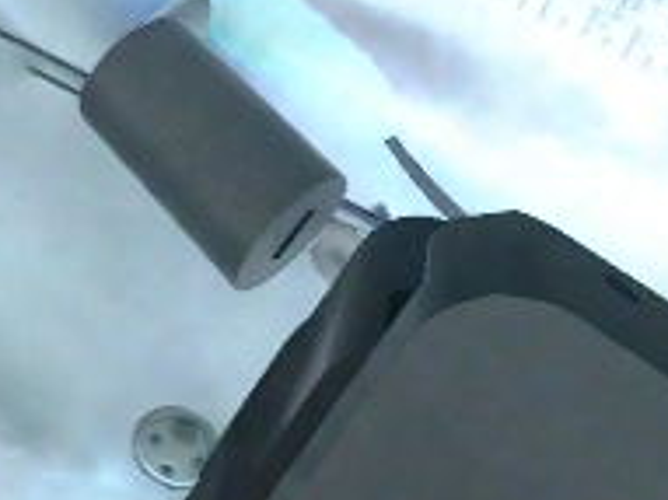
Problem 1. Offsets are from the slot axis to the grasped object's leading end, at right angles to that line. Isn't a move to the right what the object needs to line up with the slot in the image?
No

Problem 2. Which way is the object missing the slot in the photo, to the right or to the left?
It's missing it to the right.

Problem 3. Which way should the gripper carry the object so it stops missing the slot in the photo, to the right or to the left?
It should carry it to the left.

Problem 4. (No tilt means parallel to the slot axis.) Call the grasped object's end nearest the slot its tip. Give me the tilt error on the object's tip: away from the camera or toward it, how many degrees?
Away from the camera, 6°

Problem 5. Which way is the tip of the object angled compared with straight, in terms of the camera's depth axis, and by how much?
Away from the camera, 6°

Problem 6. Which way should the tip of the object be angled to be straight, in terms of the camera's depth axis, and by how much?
Toward the camera, 6°
